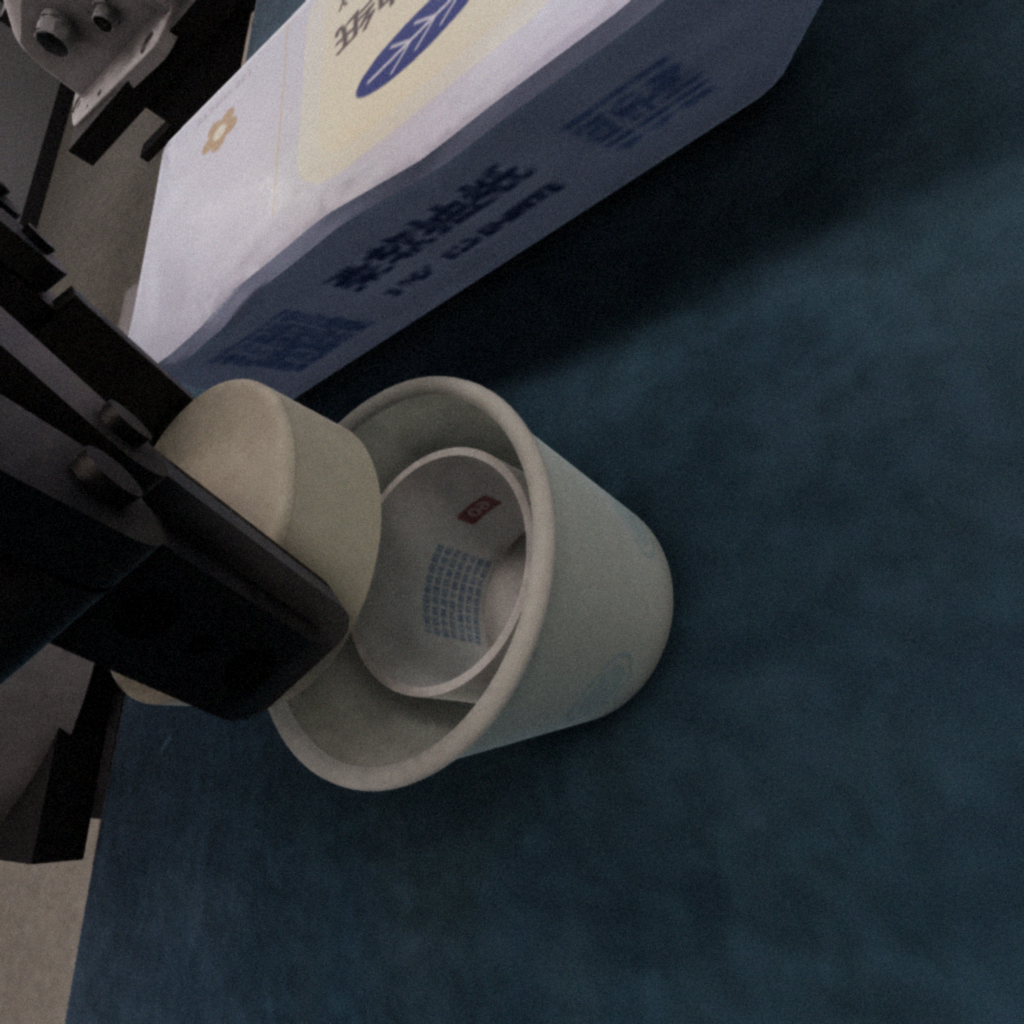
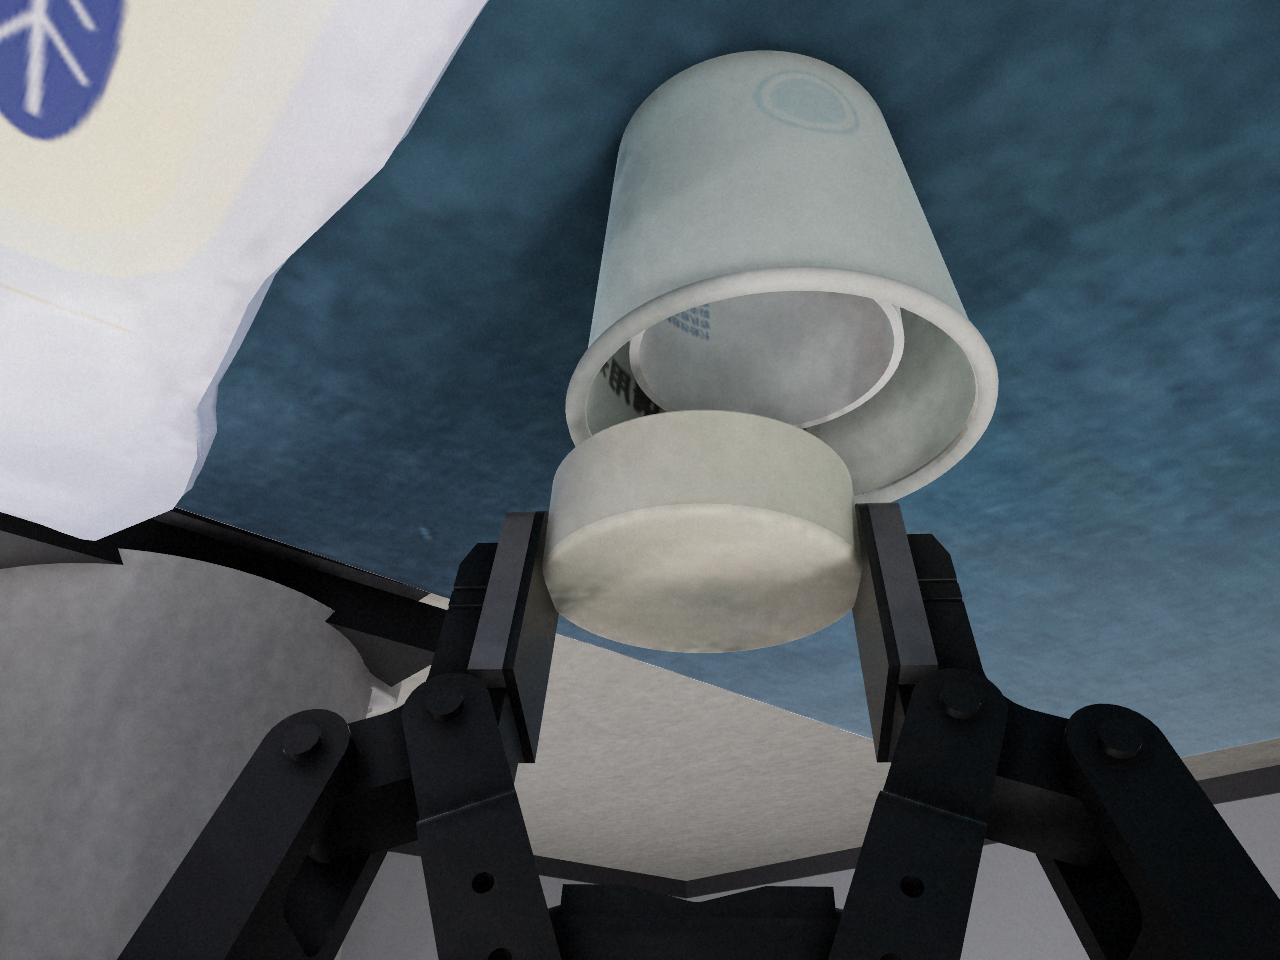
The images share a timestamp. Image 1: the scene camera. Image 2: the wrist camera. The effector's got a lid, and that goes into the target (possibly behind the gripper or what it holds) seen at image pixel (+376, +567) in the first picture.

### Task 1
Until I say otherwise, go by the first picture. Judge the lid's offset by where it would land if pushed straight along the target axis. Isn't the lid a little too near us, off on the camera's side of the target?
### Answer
No
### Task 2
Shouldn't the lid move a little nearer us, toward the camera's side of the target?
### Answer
Yes
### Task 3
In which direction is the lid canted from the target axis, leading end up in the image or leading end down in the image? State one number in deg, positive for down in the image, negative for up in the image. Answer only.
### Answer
0.8
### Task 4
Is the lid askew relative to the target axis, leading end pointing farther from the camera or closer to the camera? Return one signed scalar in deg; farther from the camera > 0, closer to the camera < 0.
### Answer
-0.2
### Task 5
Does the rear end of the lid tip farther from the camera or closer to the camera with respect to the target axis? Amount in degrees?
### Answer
0.2° farther
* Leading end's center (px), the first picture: [282, 558]
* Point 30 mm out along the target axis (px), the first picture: [220, 523]
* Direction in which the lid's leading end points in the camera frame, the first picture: [0.61, 0.28, 0.74]
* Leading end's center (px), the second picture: [700, 496]
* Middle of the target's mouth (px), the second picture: [777, 426]
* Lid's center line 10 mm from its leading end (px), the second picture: [701, 545]
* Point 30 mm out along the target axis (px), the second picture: [788, 582]
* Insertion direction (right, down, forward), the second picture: [0.02, -0.85, 0.52]
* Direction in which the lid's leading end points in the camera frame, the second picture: [0.03, -0.85, 0.53]
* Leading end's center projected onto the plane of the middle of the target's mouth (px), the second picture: [700, 459]
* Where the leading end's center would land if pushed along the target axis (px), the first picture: [317, 567]
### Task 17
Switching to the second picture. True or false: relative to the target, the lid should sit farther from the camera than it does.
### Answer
False
